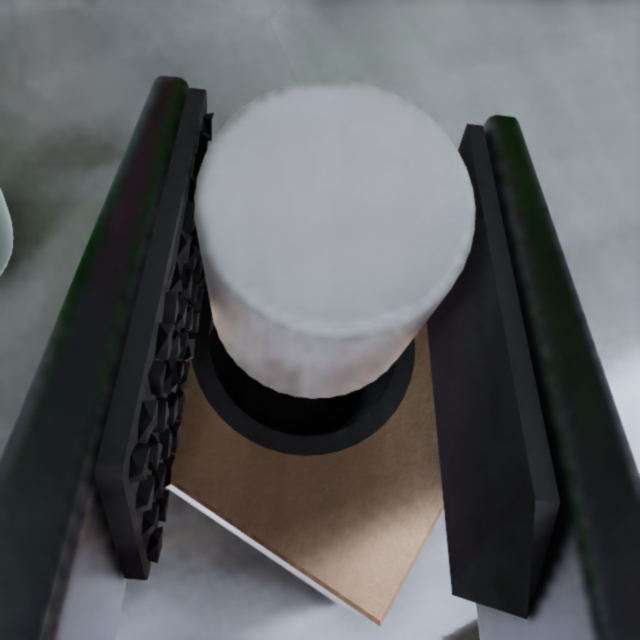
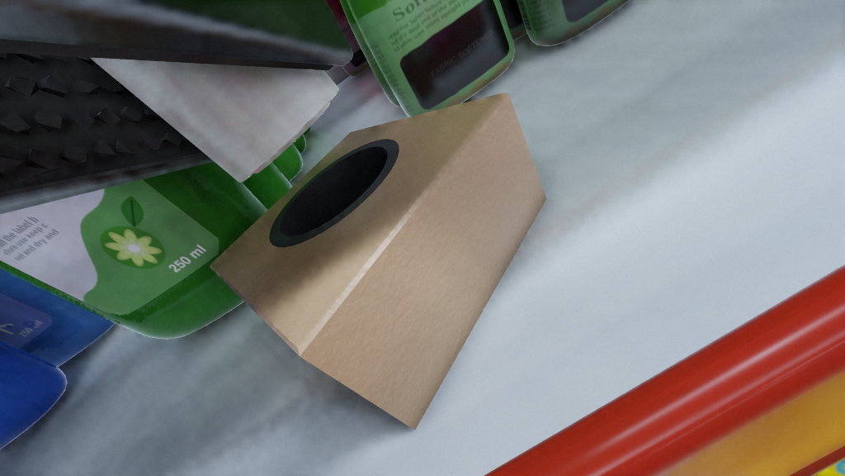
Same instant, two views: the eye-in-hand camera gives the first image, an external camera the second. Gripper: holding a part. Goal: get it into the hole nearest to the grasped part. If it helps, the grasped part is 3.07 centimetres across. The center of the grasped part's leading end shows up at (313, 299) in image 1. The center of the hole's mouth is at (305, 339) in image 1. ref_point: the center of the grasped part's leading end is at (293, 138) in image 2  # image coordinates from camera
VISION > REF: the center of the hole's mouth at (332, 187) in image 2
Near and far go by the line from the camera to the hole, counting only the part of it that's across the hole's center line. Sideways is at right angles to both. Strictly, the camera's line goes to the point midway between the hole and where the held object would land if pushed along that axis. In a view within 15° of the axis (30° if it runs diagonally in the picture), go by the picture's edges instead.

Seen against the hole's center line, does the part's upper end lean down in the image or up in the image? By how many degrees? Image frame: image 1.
0°

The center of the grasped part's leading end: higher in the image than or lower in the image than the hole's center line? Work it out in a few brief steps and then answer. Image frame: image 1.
Bottom at (313, 299), hole at (305, 339)
Gap along the axis ≈ 13.7 mm
Pushed straight in, it lands at (298, 323)
Its miss has a component of 15.8 px up in the image
Scale that way ≈ 5.71 px/mm
Offset = 15.8 / 5.71 = 2.8 mm
Answer: Higher

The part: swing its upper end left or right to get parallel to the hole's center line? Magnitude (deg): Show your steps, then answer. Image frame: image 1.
Bottom at (313, 299)
30 mm back along its center line: (334, 213)
If it were straight, that would be at (366, 217)
The difference has a component of 32.0 px left
At about 8.9 px/mm, that's 32.0 / 8.9 = 3.6 mm
Its upper end leans asin(3.6 / 30) = 7° that way, so its bottom points right
Answer: Right, 7°
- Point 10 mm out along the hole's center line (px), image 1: (317, 323)
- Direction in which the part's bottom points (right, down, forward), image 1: [-0.08, 0.28, 0.96]
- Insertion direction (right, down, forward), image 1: [-0.20, 0.27, 0.94]
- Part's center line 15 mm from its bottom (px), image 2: (235, 80)
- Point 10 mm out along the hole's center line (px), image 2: (304, 154)
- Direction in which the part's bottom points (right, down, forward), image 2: [0.59, 0.63, 0.50]
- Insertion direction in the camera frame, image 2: [0.49, 0.67, 0.56]
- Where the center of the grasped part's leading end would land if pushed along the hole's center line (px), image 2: (332, 183)

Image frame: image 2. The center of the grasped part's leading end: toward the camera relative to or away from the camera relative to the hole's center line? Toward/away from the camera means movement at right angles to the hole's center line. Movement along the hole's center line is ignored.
Away

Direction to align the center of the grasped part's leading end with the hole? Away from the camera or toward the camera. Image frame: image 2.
Toward
